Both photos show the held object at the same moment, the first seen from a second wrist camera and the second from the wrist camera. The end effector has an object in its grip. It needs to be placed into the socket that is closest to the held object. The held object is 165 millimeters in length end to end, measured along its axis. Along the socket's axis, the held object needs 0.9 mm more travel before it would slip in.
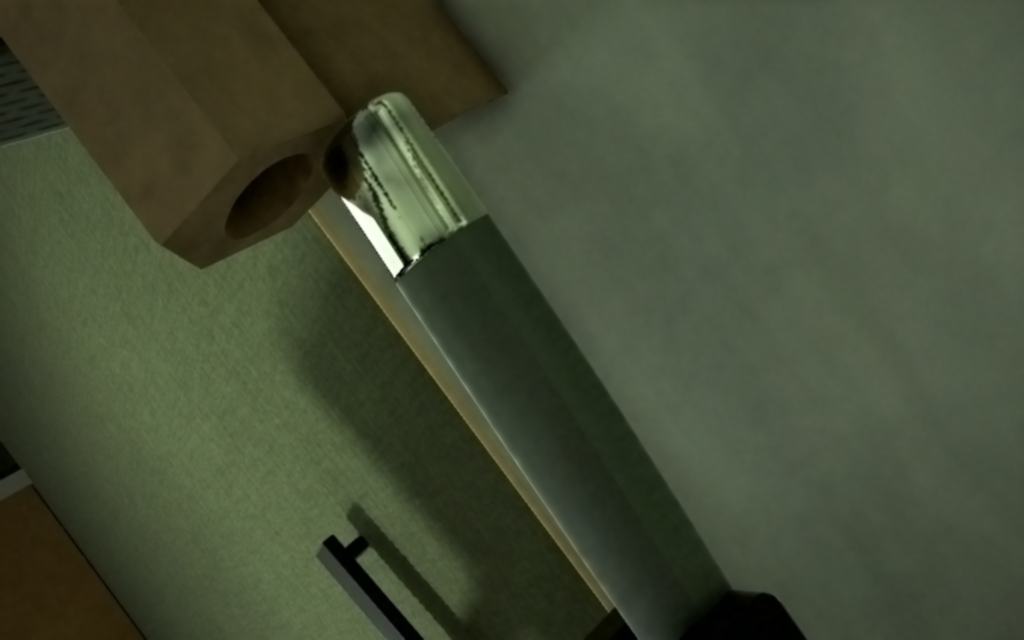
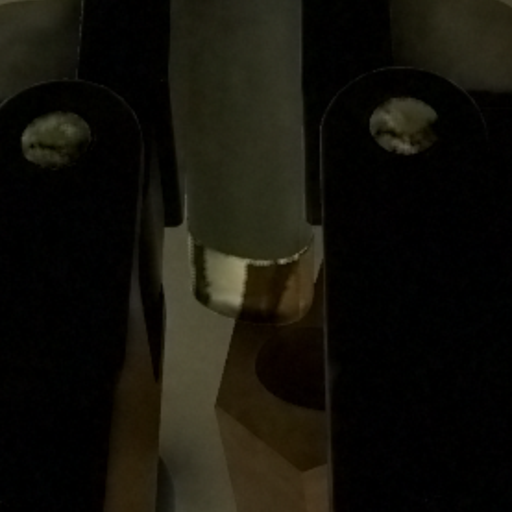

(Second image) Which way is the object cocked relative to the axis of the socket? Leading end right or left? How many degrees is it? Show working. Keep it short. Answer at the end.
Leading end at (251, 294)
50 mm back along its center line: (246, 53)
If it were straight, that would be at (208, 42)
The difference has a component of 36.4 px right
At about 9.32 px/mm, that's 36.4 / 9.32 = 3.9 mm
Its rear end leans asin(3.9 / 50) = 4° that way, so its leading end points left
Answer: 4° left
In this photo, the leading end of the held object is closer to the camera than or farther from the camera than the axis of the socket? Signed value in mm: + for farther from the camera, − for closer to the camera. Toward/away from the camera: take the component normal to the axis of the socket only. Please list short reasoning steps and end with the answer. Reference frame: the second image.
The second image: leading end at (251, 294), socket at (322, 368)
The first image: leading end at (357, 127), socket at (269, 198)
Let g be the gap along the axis, d the offset away from the second image's camera, and s the offset to the right in the second image
s ≈ -7.6 mm
In the second image it looks 10.2 mm out along the axis: 0.5 g + 0.87 d + 0.03 s = 10.2
In the first image it looks -0.9 mm out along the axis: 0.94 g + 0.07 d + 0.33 s = -0.9
Solving: g = 0.9 mm, d = 11.5 mm
Answer: 11.5
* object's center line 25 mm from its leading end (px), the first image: (478, 308)
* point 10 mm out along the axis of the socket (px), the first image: (320, 264)
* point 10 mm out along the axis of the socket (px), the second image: (317, 326)
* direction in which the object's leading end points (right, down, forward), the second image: [0.03, 0.67, 0.74]
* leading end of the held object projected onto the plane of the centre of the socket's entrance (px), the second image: (252, 298)
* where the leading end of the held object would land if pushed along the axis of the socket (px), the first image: (352, 121)
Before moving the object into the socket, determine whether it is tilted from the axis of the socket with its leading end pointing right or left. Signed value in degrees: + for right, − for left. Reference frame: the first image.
4
